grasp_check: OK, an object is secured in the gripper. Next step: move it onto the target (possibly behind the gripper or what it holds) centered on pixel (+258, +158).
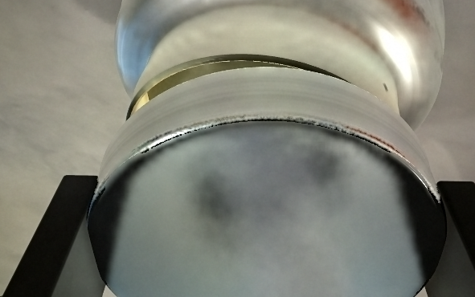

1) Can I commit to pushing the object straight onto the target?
Not yet. Tilt the object's rear end 7 deg left and 13 deg to the far side, pivoting on its leading end. Move the object 2.2 mm left and 2.6 mm to the far side. Then push it straight on.
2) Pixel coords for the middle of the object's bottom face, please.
(262, 204)
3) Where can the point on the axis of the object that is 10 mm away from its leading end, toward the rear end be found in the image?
(263, 244)
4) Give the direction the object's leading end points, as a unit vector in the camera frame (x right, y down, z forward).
[0.02, -0.63, 0.78]
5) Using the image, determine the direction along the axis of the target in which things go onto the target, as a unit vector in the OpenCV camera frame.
[0.16, -0.77, 0.61]
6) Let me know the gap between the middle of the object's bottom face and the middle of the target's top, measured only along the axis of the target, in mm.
12.7
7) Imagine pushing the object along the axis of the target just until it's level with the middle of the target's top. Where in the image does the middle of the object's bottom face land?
(270, 153)
